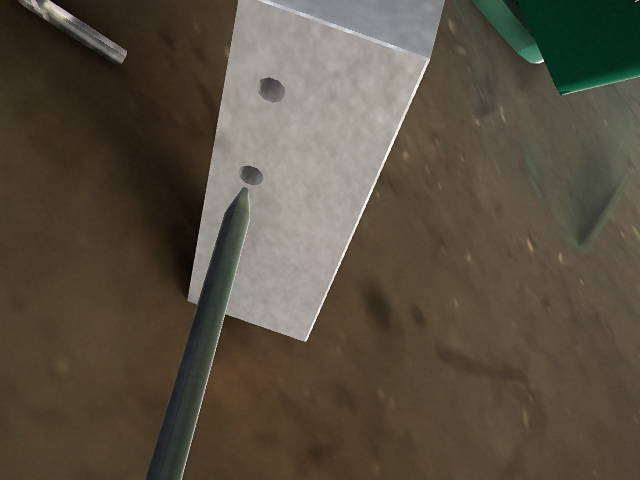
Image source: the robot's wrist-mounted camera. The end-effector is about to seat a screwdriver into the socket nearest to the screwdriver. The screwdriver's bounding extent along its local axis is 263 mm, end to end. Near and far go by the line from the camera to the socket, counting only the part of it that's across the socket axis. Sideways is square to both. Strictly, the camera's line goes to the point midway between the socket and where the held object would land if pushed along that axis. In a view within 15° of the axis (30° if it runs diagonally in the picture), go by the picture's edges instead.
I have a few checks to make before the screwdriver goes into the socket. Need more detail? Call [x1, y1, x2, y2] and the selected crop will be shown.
[150, 90, 340, 280]
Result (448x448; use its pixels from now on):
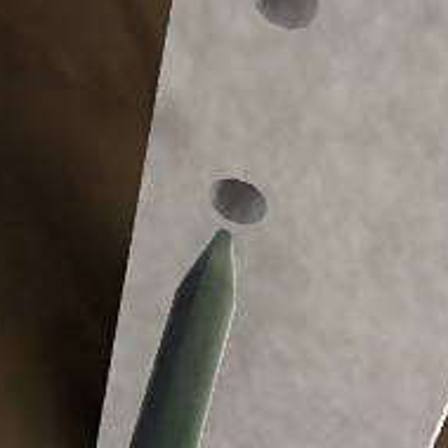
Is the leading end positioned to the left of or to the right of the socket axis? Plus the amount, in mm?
0.1 mm right
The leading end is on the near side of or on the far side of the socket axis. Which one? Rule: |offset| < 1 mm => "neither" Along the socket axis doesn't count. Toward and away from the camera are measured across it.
near side
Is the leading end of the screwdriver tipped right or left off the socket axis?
left
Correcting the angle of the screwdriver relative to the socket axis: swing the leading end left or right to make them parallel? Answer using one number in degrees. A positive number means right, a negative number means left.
5.6
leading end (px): x=223, y=236
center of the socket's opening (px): x=237, y=201
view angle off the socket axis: 47.5°
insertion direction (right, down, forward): [0.24, -0.73, 0.64]
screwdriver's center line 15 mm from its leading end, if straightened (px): x=175, y=343
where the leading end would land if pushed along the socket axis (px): x=245, y=187
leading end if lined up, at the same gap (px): x=216, y=250
